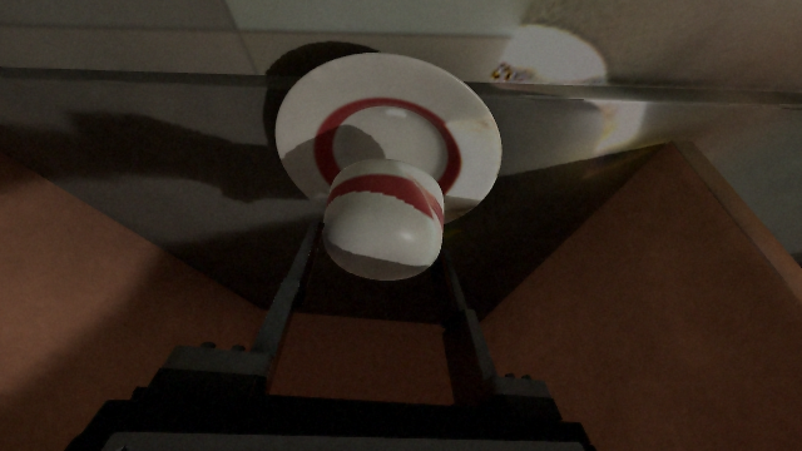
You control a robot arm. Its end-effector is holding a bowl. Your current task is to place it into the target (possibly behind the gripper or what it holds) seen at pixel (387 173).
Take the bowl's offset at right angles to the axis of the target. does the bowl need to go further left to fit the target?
yes
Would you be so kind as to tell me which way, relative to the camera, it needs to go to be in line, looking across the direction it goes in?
Away from the camera
